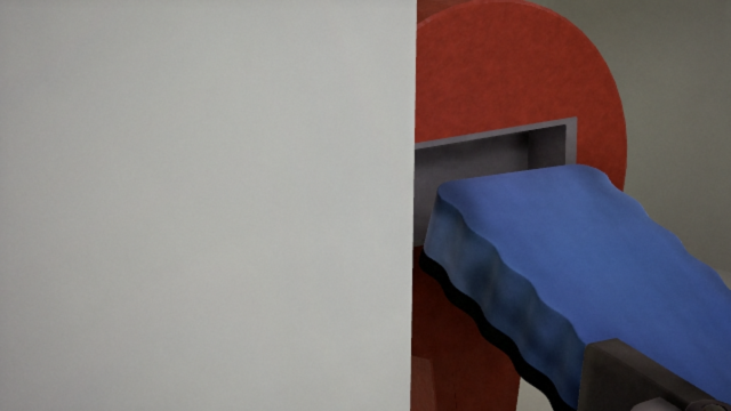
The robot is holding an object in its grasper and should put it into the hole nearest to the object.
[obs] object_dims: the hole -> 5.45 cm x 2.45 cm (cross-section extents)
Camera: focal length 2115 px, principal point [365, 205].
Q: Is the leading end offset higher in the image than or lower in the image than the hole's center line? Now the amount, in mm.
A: lower, 4.0 mm
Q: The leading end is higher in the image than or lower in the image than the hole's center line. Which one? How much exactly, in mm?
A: lower, 4.0 mm
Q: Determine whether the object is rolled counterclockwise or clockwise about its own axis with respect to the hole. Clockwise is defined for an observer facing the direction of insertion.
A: clockwise
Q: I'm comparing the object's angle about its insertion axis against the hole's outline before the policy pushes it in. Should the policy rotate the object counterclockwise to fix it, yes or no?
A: Yes.
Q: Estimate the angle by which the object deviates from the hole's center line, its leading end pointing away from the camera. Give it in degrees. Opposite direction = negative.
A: -7
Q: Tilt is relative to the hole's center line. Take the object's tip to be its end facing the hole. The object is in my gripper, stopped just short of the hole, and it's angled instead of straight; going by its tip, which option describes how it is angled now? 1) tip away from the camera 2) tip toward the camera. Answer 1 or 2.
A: 2
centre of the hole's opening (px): [481, 183]
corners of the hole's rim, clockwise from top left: [394, 152], [566, 124], [564, 211], [394, 244]
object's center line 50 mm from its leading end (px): [609, 314]
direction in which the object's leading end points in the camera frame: [-0.49, -0.52, 0.70]
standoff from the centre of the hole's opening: 9.0 mm
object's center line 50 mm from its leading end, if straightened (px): [620, 257]
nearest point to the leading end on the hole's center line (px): [501, 191]
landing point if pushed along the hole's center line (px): [479, 198]
